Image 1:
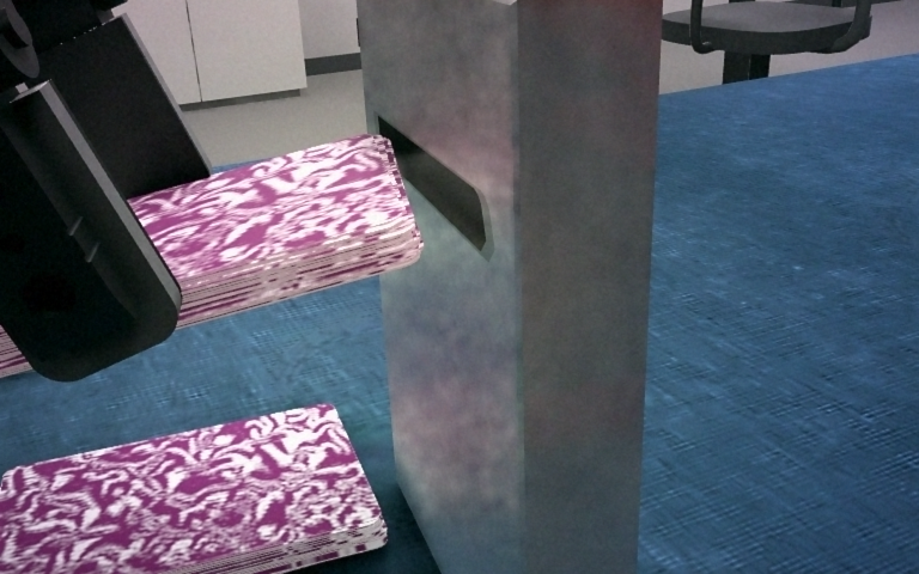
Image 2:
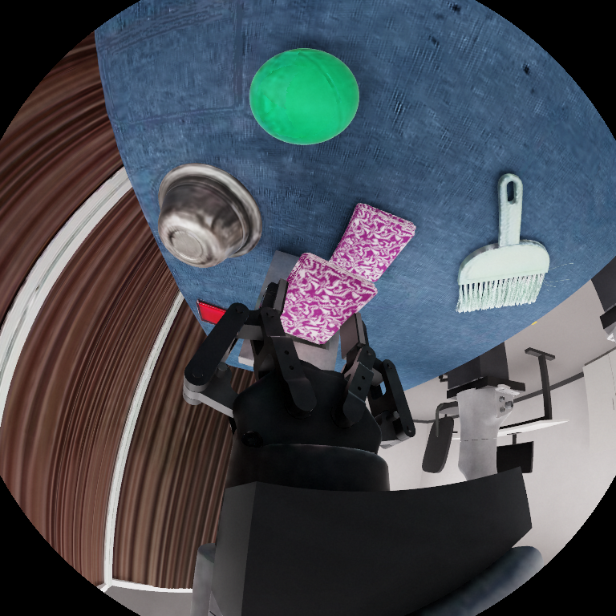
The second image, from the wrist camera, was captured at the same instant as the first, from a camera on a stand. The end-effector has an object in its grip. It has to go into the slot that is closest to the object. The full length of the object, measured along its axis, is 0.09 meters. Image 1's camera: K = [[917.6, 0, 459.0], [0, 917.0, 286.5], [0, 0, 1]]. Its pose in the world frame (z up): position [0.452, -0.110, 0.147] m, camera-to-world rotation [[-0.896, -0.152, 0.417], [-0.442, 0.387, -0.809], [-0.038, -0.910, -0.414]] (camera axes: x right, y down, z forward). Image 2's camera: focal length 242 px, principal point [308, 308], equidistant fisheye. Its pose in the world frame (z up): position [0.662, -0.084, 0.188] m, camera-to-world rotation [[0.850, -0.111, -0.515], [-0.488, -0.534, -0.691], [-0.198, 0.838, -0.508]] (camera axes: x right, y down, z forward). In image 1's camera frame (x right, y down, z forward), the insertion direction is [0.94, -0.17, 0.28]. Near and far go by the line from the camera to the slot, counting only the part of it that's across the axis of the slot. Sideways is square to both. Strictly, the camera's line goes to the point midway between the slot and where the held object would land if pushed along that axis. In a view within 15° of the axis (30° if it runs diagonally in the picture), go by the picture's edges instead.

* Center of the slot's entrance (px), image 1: [423, 172]
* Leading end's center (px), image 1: [405, 185]
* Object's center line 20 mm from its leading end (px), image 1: [296, 214]
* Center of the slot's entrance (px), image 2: [294, 336]
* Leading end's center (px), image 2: [292, 333]
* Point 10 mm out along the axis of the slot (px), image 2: [296, 332]
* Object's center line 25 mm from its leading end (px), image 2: [303, 319]
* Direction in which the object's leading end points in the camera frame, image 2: [-0.44, 0.55, 0.71]
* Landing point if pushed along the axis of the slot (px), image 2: [291, 334]
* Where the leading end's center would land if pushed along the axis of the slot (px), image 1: [428, 182]
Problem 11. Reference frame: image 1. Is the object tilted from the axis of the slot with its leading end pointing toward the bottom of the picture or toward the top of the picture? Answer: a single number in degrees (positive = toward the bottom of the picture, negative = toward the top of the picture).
-7
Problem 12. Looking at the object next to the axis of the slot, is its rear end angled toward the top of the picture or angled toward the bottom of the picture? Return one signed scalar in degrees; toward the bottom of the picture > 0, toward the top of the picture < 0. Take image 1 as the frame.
7
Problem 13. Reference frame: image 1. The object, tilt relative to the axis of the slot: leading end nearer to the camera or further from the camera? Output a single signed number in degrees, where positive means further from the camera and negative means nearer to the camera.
-13
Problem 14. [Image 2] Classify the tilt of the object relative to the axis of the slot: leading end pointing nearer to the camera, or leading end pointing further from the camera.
Nearer
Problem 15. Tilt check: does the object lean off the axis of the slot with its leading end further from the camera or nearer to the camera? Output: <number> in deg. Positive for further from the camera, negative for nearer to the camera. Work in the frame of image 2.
-13
